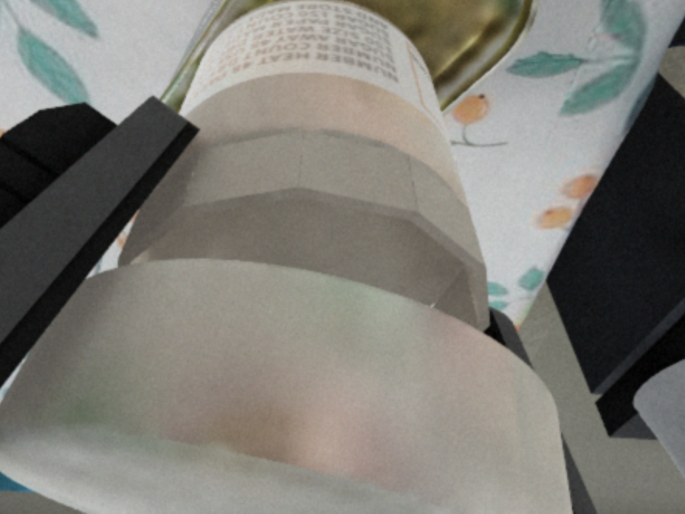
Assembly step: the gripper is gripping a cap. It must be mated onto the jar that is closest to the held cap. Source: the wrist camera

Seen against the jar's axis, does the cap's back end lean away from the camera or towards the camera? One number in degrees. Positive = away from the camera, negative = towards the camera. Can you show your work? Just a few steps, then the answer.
If it were straight, the cap would be seen about 67° from end-on
It's seen about 72° from end-on
Its back end leans 72 - 67 = 5° away from the camera, so its leading end points towards the camera
Final answer: +5

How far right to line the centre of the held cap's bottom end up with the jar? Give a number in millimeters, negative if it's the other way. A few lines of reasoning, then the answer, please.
Leading end at (292, 395), jar at (301, 320)
Gap along the axis ≈ 9.8 mm
Pushed straight on, it lands at (297, 317)
Its miss has a component of 4.1 px left
Scale that way ≈ 7.64 px/mm
Offset = 4.1 / 7.64 = 0.5 mm
Final answer: +0.5

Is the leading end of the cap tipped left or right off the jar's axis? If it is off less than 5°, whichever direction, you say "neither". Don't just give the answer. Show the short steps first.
Leading end at (292, 395)
10 mm back along its center line: (272, 501)
If it were straight, that would be at (286, 501)
The difference has a component of 14.0 px left
At about 10.08 px/mm, that's 14.0 / 10.08 = 1.4 mm
Its back end leans asin(1.4 / 10) = 8° that way, so its leading end points right
Final answer: right

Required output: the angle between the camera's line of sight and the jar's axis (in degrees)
60°

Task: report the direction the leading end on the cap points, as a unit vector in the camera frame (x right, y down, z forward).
[0.17, -0.68, 0.72]

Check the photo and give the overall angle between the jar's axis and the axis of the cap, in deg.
9°
